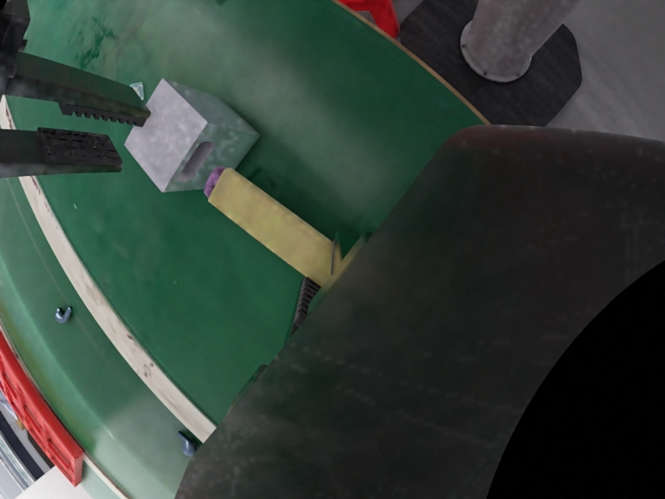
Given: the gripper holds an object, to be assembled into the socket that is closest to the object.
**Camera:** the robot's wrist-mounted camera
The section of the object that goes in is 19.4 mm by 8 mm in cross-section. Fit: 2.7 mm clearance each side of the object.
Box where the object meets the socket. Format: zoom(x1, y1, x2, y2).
zoom(140, 100, 330, 290)
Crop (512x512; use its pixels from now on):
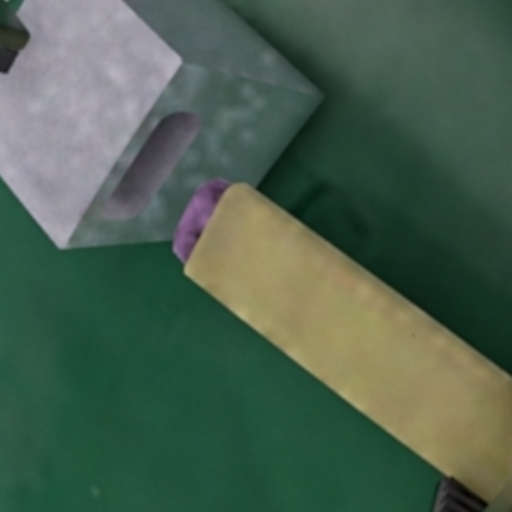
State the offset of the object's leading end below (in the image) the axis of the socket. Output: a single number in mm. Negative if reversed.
0
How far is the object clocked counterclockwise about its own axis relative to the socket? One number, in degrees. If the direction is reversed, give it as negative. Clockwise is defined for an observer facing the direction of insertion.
+0.4
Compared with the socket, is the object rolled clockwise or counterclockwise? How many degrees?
counterclockwise, 0.4 degrees
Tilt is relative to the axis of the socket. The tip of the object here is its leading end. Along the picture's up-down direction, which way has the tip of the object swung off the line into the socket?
Downward
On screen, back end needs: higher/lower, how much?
Lower, 8.2°
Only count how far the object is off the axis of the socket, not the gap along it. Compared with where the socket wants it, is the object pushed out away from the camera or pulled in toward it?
Pushed out
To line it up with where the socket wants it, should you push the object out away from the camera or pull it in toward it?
Pull in
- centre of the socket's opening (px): (152,167)
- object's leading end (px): (191,210)
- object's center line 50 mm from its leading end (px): (409,374)
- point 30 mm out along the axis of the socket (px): (255,276)
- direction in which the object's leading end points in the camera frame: [-0.80, -0.59, 0.02]
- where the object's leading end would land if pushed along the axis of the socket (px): (154,171)
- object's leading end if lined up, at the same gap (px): (189,206)
